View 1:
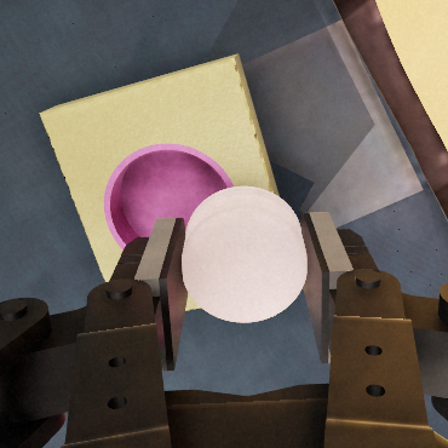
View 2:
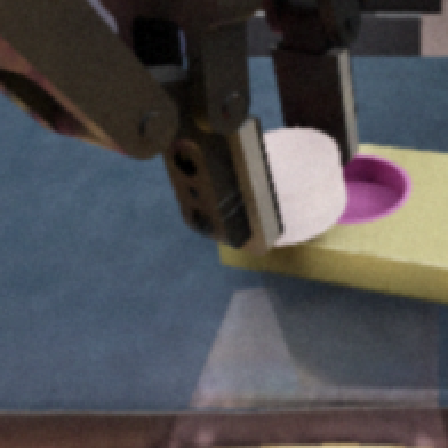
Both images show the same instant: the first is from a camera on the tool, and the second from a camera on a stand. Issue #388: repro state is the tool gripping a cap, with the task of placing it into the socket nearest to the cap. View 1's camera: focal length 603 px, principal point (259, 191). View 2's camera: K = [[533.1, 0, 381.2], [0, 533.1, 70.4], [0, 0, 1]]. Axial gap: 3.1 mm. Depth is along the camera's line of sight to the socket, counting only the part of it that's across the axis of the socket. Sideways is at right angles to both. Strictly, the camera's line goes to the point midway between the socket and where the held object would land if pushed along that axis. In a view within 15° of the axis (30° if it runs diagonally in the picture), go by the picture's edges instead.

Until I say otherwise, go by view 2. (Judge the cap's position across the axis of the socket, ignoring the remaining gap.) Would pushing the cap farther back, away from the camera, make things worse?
No
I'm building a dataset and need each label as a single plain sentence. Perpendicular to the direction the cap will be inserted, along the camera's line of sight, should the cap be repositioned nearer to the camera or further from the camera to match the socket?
It should be repositioned further from the camera.
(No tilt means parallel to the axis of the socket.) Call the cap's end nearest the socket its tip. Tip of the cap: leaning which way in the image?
Right
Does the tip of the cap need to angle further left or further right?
Further left
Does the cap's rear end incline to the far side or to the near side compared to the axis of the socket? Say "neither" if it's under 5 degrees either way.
neither
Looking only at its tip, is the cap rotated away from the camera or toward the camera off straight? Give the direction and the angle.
Away from the camera, 3°
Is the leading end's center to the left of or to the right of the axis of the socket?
left
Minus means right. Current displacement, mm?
18.2 mm
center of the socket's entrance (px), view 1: (171, 210)
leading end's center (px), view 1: (243, 240)
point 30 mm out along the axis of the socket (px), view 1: (145, 254)
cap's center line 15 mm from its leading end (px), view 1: (244, 266)
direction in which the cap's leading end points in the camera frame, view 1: [-0.04, -0.34, 0.94]
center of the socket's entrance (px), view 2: (351, 185)
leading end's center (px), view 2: (291, 205)
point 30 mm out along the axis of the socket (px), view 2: (348, 99)
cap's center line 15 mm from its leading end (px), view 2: (282, 162)
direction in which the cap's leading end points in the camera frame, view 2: [0.10, 0.89, 0.44]
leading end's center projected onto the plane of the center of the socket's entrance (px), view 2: (292, 214)
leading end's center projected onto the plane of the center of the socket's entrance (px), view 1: (244, 236)
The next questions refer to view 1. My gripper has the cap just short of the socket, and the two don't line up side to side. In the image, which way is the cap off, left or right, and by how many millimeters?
Right, 21.6 mm
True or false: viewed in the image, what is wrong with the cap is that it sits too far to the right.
True
